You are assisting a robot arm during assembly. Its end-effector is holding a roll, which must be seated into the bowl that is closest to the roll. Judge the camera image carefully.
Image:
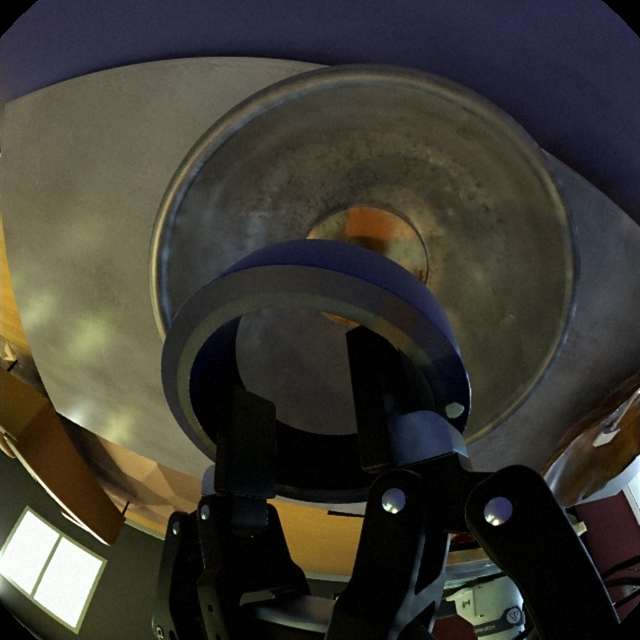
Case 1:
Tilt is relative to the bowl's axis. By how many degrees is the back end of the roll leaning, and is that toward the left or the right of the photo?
3.5°, toward the left.
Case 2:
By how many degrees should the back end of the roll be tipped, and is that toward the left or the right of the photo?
3.5°, toward the right.
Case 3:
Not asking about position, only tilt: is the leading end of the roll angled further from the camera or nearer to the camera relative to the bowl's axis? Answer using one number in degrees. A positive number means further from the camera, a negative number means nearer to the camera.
2.0
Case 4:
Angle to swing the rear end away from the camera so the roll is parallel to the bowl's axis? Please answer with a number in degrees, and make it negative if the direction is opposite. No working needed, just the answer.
2.0
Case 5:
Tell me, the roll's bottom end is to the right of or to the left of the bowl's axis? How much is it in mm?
Left, 20.2 mm
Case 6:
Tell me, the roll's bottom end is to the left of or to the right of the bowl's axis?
Left
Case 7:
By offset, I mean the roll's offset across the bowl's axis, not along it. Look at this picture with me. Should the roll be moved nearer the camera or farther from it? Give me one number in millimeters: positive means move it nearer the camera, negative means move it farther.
+7.4 mm
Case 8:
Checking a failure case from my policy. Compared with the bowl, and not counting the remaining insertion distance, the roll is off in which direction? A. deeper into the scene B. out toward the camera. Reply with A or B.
A
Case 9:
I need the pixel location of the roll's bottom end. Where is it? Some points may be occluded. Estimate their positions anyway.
[320, 378]
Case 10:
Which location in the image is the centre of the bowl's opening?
[375, 330]
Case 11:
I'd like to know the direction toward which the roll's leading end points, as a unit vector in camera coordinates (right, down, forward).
[0.15, -0.44, 0.88]
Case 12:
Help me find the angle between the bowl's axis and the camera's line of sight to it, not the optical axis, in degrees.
30.8 deg
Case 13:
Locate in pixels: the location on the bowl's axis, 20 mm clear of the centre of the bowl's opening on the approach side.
[379, 360]
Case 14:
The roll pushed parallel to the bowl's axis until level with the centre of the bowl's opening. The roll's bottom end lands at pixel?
[325, 346]
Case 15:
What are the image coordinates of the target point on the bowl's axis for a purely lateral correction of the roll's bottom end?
[379, 361]
